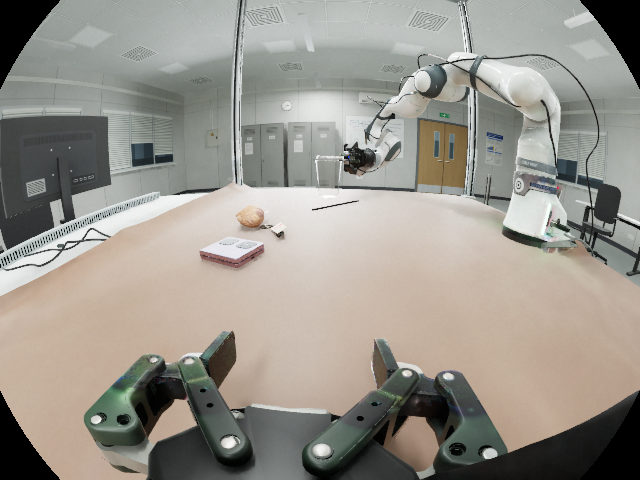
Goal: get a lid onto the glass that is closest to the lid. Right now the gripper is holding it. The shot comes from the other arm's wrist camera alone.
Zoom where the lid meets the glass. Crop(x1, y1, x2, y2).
crop(300, 130, 400, 230)
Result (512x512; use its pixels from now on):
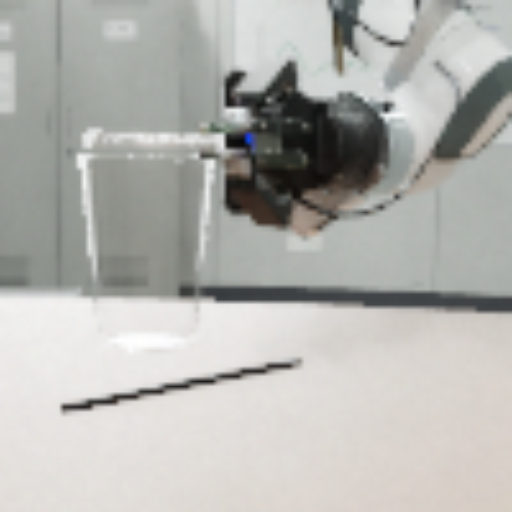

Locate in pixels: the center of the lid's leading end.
(154, 148)

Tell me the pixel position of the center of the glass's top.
(146, 155)

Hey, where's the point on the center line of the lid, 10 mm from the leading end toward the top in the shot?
(154, 134)

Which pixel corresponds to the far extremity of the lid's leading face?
(154, 147)

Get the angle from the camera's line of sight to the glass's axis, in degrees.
89°

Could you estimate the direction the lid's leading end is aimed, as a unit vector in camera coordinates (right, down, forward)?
[-0.02, 0.94, 0.35]

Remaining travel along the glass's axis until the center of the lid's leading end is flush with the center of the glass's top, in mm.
Hard to tell at this size: about 0 to 17 mm. A closer look would help.

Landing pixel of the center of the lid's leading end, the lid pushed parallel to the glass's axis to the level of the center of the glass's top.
(154, 155)

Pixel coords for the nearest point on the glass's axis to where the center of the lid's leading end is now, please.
(147, 148)

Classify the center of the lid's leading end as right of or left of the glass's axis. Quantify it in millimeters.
Can't tell exactly from this view: probably between 8 mm left and 8 mm right. A closer look or another angle would help.

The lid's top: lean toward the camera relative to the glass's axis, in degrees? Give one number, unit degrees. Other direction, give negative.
1

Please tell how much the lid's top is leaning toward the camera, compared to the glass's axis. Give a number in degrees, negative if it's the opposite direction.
1
